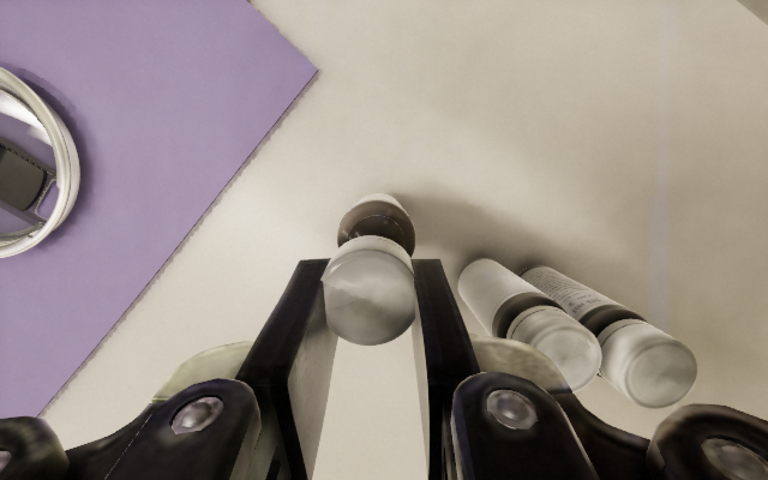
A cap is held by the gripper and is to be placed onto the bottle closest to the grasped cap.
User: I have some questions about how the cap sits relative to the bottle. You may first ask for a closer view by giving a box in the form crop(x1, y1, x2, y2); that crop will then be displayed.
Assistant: crop(290, 210, 440, 360)
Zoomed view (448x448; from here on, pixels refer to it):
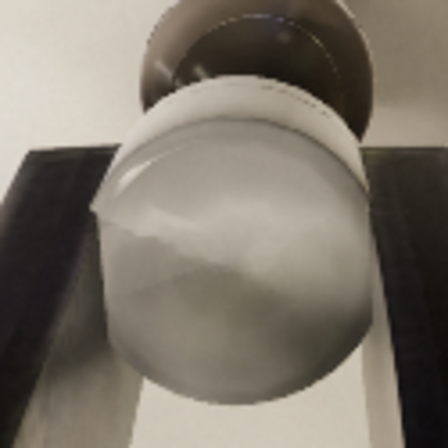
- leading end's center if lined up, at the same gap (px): (253,137)
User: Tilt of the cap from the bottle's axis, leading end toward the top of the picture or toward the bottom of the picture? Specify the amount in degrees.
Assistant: up, 3°
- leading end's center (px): (241,204)
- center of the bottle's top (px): (256,107)
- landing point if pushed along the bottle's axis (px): (245,166)
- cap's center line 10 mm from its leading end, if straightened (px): (237,245)
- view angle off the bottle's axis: 11°
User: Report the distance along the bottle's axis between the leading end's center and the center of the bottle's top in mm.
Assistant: Unclear from nearly end-on: about 8 to 19 mm. A side view would help.
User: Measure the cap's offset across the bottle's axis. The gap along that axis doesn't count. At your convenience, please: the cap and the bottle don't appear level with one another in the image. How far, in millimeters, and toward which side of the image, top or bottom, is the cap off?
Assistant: Toward the bottom, 6 mm
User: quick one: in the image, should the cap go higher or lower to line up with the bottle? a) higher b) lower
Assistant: a
